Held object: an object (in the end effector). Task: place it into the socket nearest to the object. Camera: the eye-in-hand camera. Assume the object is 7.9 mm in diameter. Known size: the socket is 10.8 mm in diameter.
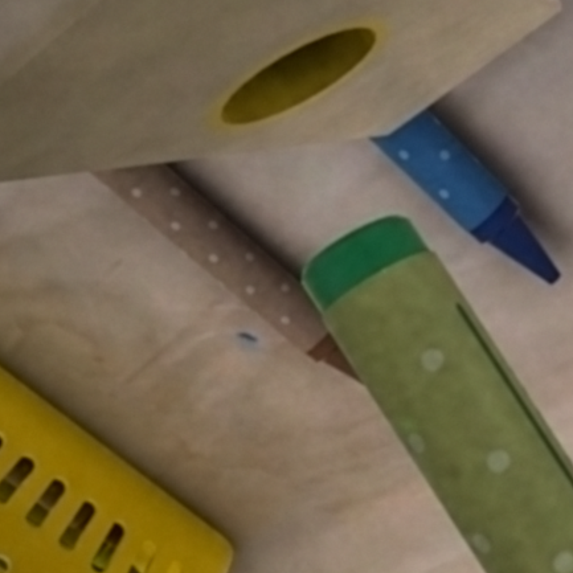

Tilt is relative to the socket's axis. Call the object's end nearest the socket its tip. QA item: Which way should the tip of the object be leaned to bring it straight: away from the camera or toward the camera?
The tip should be leaned 7° toward the camera.

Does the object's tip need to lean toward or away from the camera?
It needs to lean toward the camera.

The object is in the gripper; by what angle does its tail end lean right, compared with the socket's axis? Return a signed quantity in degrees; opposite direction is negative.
-1

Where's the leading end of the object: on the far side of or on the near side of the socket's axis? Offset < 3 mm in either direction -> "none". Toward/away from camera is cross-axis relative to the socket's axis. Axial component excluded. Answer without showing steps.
none
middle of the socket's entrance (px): (301, 77)
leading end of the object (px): (354, 246)
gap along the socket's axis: 11 mm
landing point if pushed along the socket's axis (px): (254, 98)
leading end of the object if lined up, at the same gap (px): (397, 221)
